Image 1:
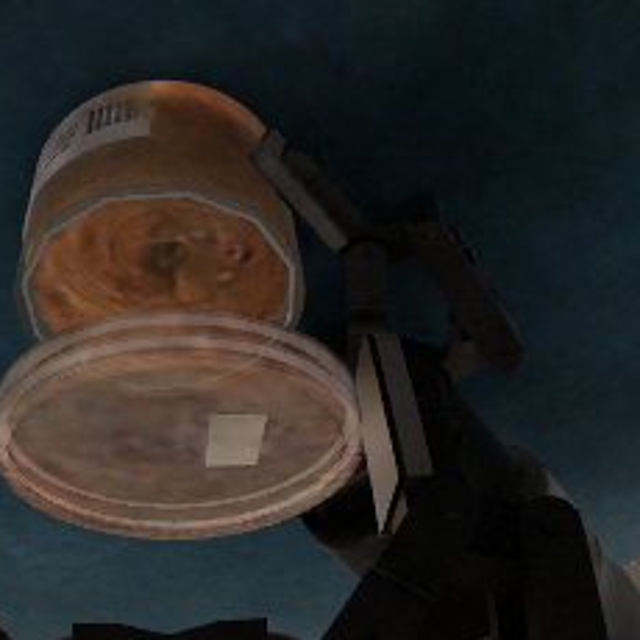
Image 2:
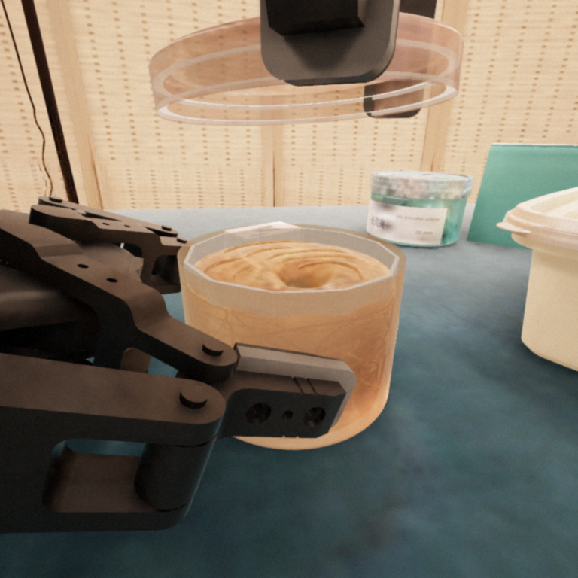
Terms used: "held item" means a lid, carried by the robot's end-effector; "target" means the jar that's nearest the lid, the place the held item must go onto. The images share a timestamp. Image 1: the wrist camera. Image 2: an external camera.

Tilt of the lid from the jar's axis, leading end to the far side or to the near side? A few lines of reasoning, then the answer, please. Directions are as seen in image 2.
If it were straight, the lid would be seen about 94° from end-on
It's seen about 96° from end-on
Its back end leans 96 - 94 = 2° to the far side, so its leading end points to the near side
Final answer: Near side

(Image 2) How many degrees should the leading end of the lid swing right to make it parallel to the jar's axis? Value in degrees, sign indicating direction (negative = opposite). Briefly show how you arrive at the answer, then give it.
Leading end at [303, 111]
10 mm back along its center line: [302, 73]
If it were straight, that would be at [304, 73]
The difference has a component of 2.5 px left
At about 3.35 px/mm, that's 2.5 / 3.35 = 0.7 mm
Its back end leans asin(0.7 / 10) = 4° that way, so its leading end points right
Final answer: -4

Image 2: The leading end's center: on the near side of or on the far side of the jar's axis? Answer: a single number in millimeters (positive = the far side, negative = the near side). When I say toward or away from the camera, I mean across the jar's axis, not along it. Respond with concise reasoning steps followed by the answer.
Image 2: leading end at [303, 111], jar at [291, 251]
Image 1: leading end at [176, 425], jar at [159, 303]
Let g be the gap along the axis, d the offset away from image 2's camera, and s the offset to the right in image 2
s ≈ 2.9 mm
In image 2 it looks 43.2 mm out along the axis: 0.96 g + 0.29 d = 43.2
In image 1 it looks 3.9 mm across the axis (right is positive): -0.9 d - 0.44 s = 3.9
Solving: g = 46.7 mm, d = -5.8 mm
Final answer: -5.8
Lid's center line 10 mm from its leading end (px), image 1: [177, 461]
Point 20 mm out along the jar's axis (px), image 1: [159, 355]
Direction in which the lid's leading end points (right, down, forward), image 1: [0.01, -0.70, 0.71]
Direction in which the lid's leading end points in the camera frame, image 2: [0.06, 0.93, 0.36]
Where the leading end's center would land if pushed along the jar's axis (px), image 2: [299, 256]
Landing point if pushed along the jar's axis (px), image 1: [173, 290]

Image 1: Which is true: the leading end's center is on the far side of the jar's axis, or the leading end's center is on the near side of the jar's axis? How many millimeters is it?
5.0 mm to the near side

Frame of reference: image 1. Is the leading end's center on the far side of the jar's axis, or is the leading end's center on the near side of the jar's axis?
Near side
